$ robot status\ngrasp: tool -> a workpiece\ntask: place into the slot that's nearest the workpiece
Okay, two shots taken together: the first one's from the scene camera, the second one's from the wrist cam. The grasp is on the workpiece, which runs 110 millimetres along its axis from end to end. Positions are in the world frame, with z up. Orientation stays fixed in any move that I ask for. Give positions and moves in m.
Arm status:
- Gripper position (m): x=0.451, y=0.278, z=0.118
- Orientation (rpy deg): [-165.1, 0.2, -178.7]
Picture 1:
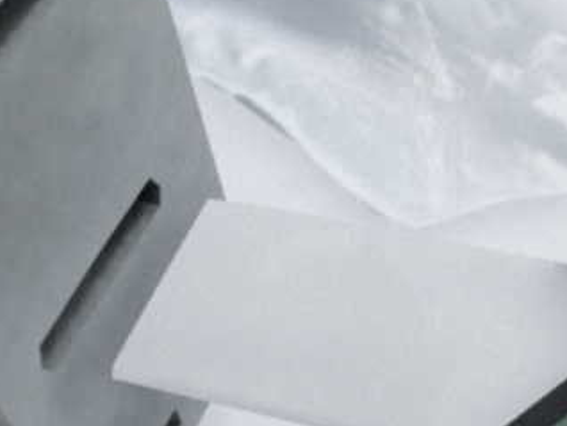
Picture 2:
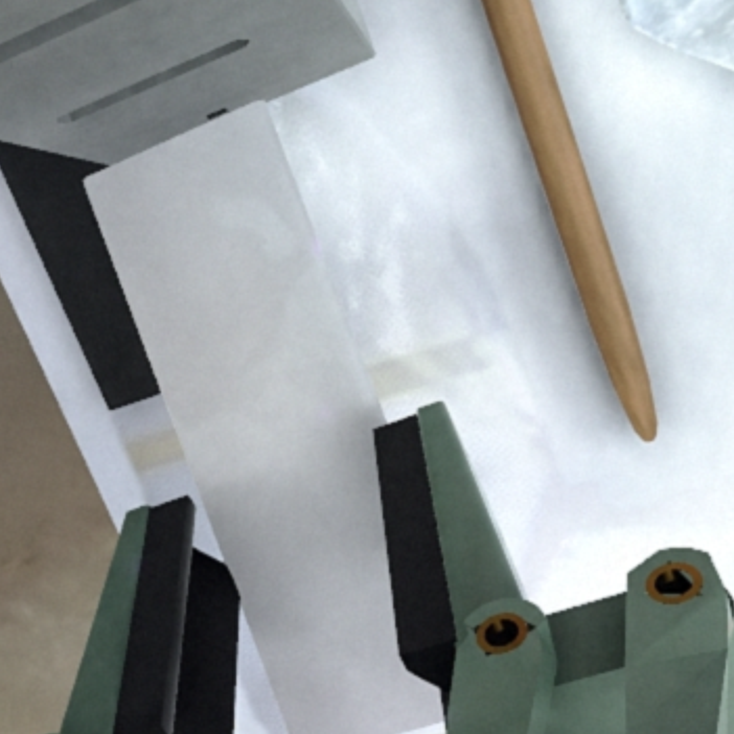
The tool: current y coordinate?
0.278

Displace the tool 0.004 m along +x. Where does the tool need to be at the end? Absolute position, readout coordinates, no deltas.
x=0.455, y=0.278, z=0.118

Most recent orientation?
[-165.1, 0.2, -178.7]
